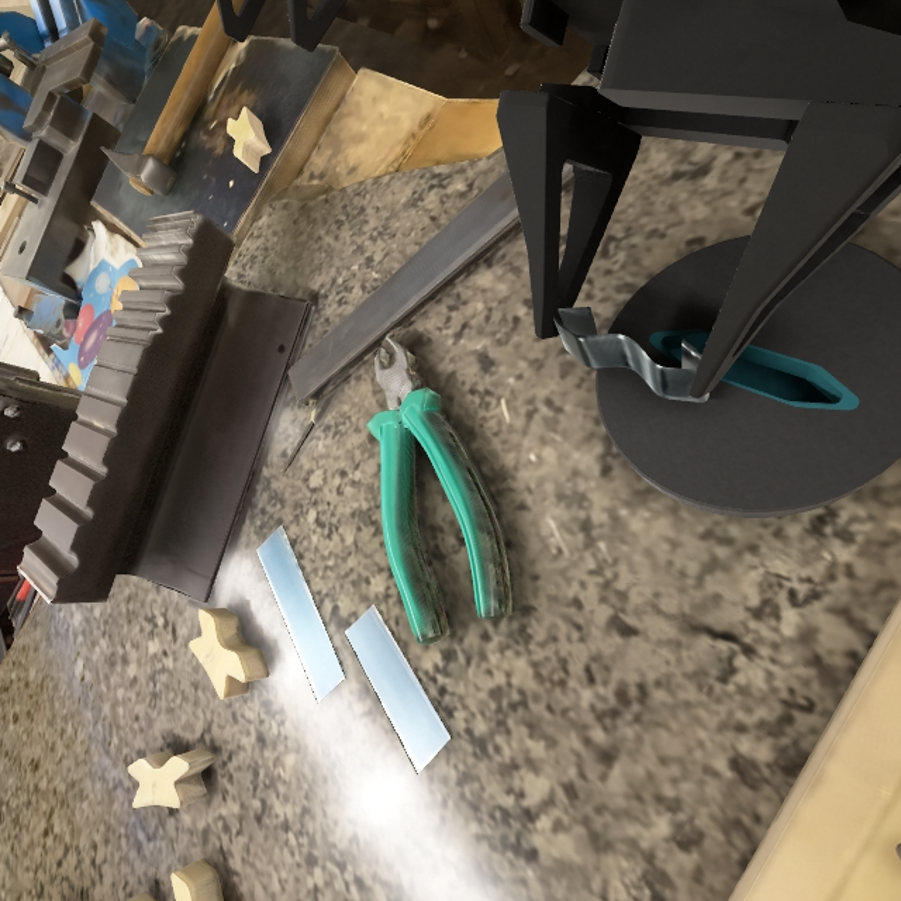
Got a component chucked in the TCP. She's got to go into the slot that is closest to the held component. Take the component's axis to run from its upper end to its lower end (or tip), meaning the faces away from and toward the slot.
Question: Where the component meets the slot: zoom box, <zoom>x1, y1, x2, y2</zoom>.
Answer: <zoom>351, 100, 901, 650</zoom>
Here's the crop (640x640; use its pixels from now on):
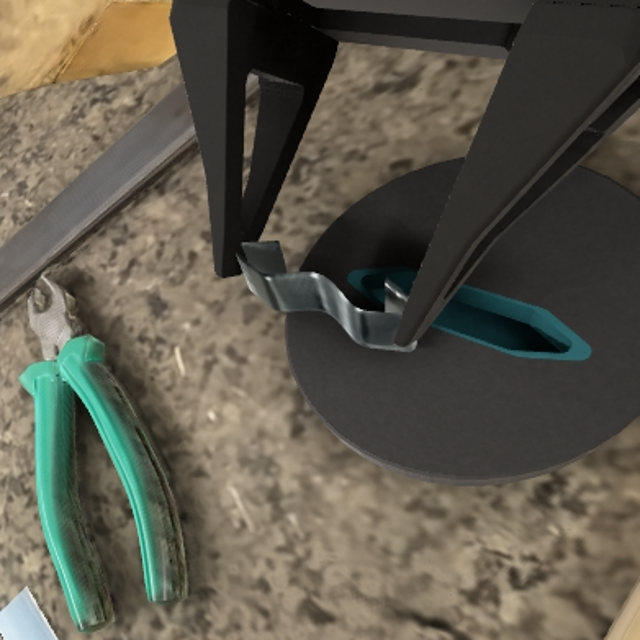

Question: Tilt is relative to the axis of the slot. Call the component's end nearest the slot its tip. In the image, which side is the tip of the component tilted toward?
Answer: Left

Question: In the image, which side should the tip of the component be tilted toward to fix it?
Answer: Right

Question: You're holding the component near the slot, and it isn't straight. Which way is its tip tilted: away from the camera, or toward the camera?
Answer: toward

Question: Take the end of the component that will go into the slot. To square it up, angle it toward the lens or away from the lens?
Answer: Away from the lens

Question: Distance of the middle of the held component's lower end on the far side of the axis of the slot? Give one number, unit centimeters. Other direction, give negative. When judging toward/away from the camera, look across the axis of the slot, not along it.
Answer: 0.98

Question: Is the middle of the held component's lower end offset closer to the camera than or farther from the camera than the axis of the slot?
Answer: Farther
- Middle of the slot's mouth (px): (457, 308)
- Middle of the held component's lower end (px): (326, 311)
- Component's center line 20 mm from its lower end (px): (320, 280)
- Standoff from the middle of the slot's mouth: 0.41 cm
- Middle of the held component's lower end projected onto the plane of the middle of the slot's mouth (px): (328, 315)
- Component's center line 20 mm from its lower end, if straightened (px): (313, 287)
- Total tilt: 9 degrees
